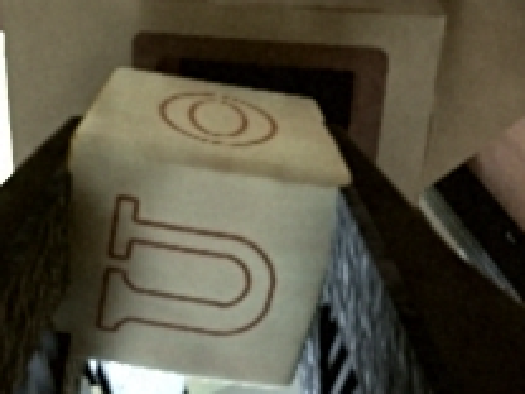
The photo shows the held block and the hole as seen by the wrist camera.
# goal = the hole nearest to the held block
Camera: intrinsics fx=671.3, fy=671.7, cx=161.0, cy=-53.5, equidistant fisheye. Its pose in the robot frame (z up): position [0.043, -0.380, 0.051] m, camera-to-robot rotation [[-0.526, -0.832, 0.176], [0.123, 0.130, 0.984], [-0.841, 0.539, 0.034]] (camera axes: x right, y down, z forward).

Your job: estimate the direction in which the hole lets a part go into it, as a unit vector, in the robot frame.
[0.17, 0.95, -0.26]

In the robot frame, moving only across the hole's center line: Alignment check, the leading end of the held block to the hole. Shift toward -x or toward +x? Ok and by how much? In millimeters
-x, 4.0 mm
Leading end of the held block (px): x=199, y=175

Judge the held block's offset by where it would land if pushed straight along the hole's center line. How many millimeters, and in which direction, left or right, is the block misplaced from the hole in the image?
6.8 mm, left

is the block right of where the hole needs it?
no

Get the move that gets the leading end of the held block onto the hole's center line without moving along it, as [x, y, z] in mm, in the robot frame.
[-4.0, -0.9, -5.8]
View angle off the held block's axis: 23°
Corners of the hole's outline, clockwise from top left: x=155, y=55, x=362, y=71, x=340, y=247, x=154, y=227

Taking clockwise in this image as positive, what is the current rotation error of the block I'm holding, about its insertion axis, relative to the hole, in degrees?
+8°

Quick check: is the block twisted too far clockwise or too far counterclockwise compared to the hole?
clockwise

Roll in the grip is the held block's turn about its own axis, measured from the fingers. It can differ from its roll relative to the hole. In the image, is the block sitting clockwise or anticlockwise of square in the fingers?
clockwise

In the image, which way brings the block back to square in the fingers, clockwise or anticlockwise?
anticlockwise

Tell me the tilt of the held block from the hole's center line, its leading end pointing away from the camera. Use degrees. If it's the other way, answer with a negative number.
8

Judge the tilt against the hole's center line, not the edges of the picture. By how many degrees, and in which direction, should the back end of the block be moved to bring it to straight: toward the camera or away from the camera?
8°, away from the camera
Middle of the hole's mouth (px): x=252, y=157

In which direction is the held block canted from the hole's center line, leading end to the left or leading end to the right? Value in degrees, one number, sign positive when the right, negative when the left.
-7

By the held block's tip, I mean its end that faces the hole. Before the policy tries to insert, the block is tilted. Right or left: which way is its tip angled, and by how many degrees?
Left, 7 degrees
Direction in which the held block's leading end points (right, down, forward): [0.09, -0.06, 0.99]

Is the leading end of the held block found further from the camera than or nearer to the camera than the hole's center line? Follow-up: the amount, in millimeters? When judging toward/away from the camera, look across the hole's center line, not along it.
Further, 2.0 mm
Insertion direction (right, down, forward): [0.25, -0.16, 0.96]
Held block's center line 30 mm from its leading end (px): x=190, y=279
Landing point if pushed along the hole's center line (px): x=208, y=154

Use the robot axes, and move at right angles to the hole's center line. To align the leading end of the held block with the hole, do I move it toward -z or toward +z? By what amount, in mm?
-z, 5.8 mm
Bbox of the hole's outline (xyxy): [154, 55, 362, 247]
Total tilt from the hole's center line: 11°
